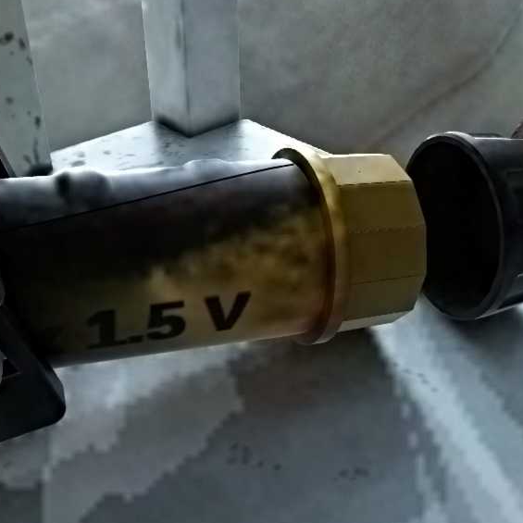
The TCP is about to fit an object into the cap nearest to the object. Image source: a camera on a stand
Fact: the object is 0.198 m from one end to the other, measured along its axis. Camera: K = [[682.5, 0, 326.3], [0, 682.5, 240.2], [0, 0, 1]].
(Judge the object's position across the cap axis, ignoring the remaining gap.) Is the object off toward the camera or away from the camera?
away from the camera
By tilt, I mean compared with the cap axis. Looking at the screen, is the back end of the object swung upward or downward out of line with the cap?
upward
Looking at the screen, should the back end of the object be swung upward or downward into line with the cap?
downward
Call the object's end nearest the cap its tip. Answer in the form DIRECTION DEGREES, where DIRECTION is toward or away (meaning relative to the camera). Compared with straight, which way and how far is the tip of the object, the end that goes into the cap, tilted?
away 2
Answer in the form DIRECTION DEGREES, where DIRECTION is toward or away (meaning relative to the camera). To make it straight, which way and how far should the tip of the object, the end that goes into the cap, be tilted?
toward 2
